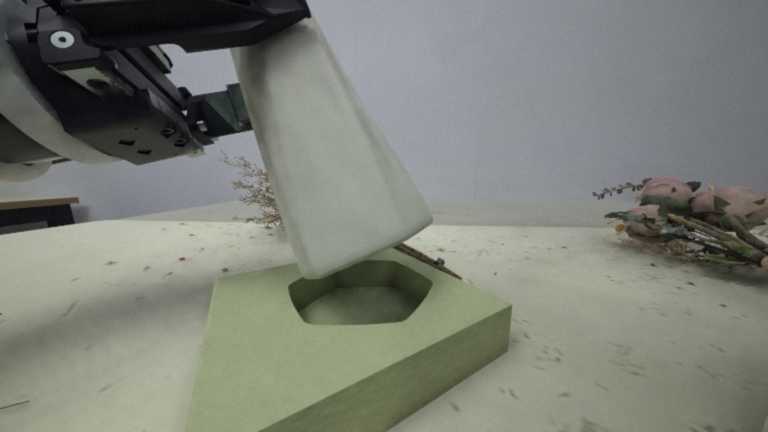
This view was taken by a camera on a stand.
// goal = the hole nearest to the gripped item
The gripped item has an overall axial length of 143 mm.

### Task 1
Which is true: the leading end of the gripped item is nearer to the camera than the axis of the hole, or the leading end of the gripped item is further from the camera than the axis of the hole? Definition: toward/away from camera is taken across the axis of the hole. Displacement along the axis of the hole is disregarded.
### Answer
Further
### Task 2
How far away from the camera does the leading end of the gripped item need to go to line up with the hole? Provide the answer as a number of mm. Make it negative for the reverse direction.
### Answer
-2.3
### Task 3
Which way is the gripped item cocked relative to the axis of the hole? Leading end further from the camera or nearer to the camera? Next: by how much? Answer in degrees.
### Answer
14° nearer
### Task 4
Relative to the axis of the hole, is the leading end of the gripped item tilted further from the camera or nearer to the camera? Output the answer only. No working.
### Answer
Nearer
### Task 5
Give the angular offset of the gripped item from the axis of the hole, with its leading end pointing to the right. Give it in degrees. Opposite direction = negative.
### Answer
22
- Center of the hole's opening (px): [361, 283]
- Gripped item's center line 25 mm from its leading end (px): [350, 207]
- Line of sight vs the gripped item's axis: 86°
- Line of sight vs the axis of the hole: 64°
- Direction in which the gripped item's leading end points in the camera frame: [0.40, 0.91, -0.03]
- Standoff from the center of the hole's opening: 17.4 mm
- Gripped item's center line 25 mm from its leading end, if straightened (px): [368, 203]
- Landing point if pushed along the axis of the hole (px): [370, 281]
